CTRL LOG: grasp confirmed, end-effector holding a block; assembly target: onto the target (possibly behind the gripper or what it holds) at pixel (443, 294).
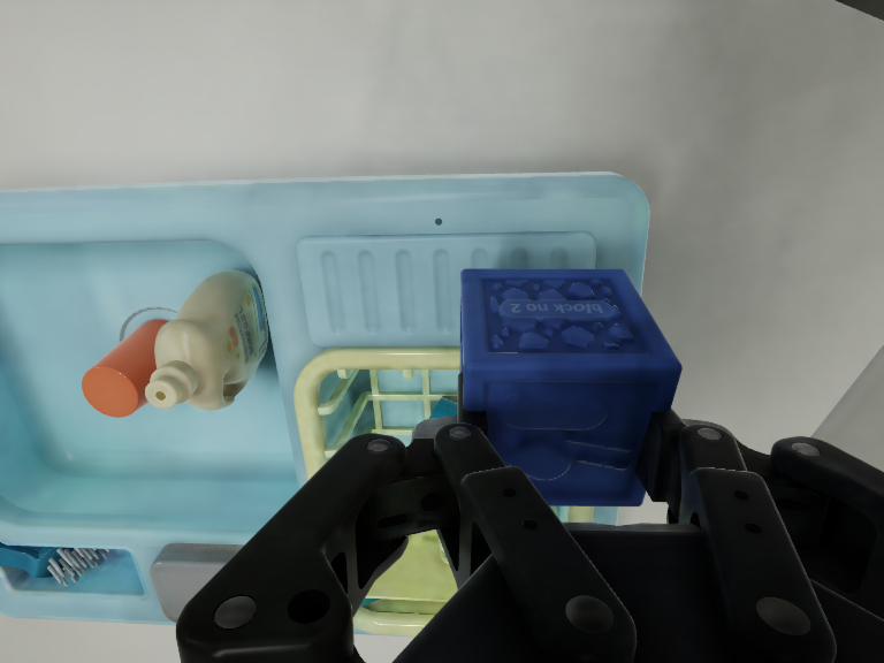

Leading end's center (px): (535, 334)
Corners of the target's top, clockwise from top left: (292, 237), (597, 230), (589, 348), (309, 349)
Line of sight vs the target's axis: 20°
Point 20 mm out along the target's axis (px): (438, 310)
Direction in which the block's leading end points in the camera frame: [0.02, -0.55, 0.83]
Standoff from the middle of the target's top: 39 mm
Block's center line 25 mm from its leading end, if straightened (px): (541, 366)
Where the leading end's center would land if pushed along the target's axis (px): (529, 298)
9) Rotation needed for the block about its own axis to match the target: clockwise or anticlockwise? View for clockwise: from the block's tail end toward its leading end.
Anticlockwise
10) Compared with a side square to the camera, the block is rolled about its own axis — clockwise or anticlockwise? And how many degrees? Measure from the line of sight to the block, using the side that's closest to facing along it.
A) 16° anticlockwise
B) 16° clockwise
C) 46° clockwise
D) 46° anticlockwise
B
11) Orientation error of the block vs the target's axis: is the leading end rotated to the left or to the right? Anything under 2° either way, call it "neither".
Left
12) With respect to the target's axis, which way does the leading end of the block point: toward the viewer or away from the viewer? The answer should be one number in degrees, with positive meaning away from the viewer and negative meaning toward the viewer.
-11
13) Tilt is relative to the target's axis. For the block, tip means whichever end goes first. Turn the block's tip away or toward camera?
away
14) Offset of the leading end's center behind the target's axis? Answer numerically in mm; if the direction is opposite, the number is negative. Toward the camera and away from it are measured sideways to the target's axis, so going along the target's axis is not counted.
+1
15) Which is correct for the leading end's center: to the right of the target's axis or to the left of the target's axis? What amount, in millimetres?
36 mm right
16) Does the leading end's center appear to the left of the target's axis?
No
